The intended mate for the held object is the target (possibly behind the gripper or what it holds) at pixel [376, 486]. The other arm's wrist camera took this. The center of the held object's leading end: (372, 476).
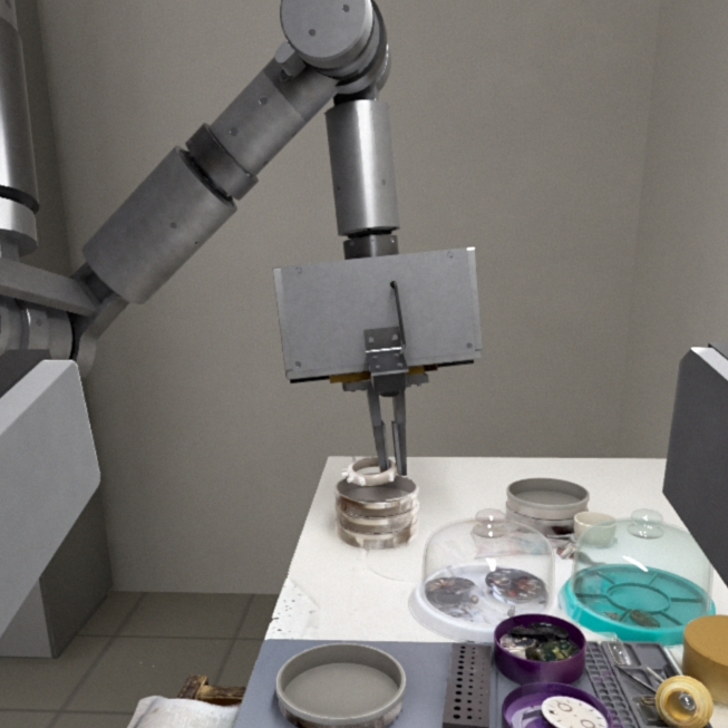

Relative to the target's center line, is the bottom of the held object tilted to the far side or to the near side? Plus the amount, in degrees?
far side, 5 degrees
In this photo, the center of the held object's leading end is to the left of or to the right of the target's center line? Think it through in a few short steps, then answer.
Bottom at (372, 476), target at (376, 486)
Gap along the axis ≈ 7.9 mm
Pushed straight in, it lands at (372, 485)
Its miss has a component of 3.6 px left
Scale that way ≈ 1.23 px/mm
Offset = 3.6 / 1.23 = 2.9 mm
So: left
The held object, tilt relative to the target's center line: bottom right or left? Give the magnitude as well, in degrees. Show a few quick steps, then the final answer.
Bottom at (372, 476)
10 mm back along its center line: (371, 464)
If it were straight, that would be at (372, 464)
The difference has a component of 0.9 px left
At about 1.24 px/mm, that's 0.9 / 1.24 = 0.7 mm
Its upper end leans asin(0.7 / 10) = 4° that way, so its bottom points right
So: right, 4 degrees
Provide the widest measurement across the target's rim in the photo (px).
79 px
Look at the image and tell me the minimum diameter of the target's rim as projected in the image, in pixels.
27 px
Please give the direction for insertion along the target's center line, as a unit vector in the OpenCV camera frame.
[0.01, 0.95, 0.31]
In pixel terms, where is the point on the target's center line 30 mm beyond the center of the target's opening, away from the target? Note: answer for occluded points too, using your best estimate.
(376, 450)
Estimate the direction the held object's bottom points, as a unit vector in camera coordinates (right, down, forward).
[0.08, 0.91, 0.40]
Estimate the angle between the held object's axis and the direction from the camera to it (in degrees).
66 degrees
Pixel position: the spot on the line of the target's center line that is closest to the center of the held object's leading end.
(376, 477)
